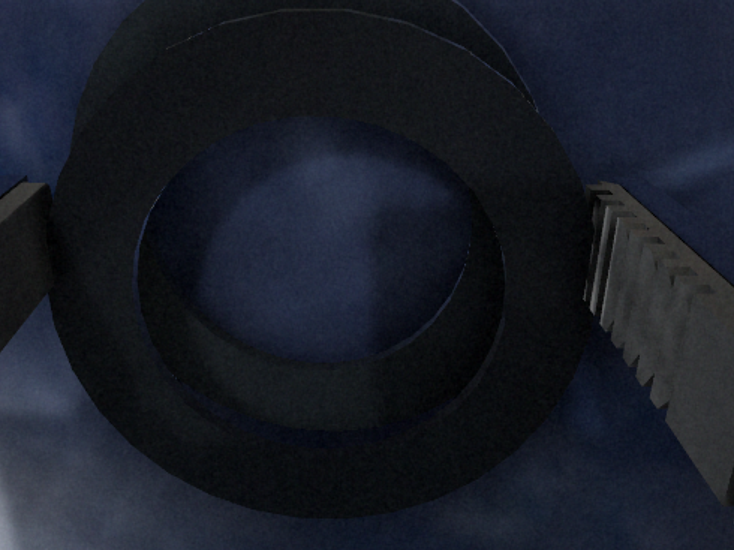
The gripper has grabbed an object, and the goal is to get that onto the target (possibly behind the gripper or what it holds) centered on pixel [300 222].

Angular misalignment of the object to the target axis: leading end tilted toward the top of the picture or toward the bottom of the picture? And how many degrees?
Up, 0.8°

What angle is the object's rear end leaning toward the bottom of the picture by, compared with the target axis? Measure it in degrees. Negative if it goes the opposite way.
+0.8

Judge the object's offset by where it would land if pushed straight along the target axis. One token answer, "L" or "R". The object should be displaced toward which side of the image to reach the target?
L

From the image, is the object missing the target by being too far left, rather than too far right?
No

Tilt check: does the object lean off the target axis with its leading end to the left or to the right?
Left

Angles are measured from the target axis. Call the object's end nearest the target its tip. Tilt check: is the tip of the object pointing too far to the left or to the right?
left

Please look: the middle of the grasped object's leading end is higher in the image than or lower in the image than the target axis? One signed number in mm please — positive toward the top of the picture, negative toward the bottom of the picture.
-5.4

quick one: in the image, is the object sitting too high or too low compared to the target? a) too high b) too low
b
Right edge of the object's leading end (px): (591, 301)
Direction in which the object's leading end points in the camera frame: [0.04, -0.49, 0.87]
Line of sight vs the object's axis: 25.1°

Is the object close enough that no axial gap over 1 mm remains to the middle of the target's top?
No
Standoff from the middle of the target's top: 11.4 mm
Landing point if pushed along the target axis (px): (338, 263)
